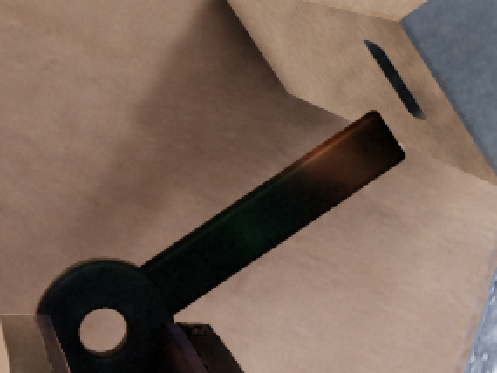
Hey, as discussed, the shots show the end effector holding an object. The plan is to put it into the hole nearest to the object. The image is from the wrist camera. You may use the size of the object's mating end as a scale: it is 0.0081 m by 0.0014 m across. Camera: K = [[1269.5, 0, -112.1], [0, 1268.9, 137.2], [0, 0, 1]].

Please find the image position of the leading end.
[392, 132]
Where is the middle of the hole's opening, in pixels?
[395, 80]
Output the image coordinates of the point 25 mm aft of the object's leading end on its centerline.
[231, 243]
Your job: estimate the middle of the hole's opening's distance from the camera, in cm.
17.4 cm
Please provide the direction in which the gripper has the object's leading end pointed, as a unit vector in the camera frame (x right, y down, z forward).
[0.80, -0.58, -0.11]
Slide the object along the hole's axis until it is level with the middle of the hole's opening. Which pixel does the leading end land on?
[416, 116]
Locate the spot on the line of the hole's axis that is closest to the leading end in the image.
[371, 96]
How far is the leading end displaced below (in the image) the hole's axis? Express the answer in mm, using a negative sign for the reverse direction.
+5
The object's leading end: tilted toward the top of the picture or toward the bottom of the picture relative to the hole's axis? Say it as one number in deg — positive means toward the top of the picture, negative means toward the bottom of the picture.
+1
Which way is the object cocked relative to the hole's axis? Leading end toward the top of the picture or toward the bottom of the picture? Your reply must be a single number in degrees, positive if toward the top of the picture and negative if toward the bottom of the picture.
+1
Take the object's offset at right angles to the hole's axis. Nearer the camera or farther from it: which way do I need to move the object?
Nearer the camera.
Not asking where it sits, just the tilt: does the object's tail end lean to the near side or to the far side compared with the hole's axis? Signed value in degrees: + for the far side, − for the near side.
+1
